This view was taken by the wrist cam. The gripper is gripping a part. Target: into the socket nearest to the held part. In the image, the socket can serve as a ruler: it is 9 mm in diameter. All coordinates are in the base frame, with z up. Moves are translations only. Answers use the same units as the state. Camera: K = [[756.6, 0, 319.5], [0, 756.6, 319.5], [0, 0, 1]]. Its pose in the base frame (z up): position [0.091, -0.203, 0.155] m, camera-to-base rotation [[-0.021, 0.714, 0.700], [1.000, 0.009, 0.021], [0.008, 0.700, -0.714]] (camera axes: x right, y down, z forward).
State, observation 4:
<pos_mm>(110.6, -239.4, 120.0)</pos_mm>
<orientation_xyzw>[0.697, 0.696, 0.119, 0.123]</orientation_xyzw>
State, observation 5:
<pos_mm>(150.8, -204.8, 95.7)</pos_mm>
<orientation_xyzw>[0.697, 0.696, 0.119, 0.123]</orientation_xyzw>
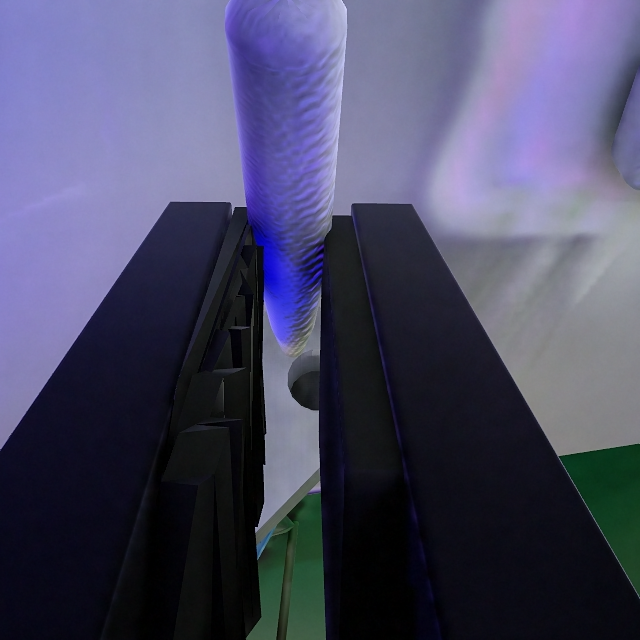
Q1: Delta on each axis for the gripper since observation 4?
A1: (40.2, 34.6, -24.3)

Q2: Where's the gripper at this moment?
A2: (150.8, -204.8, 95.7)

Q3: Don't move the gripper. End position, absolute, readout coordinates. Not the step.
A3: (150.8, -204.8, 95.7)
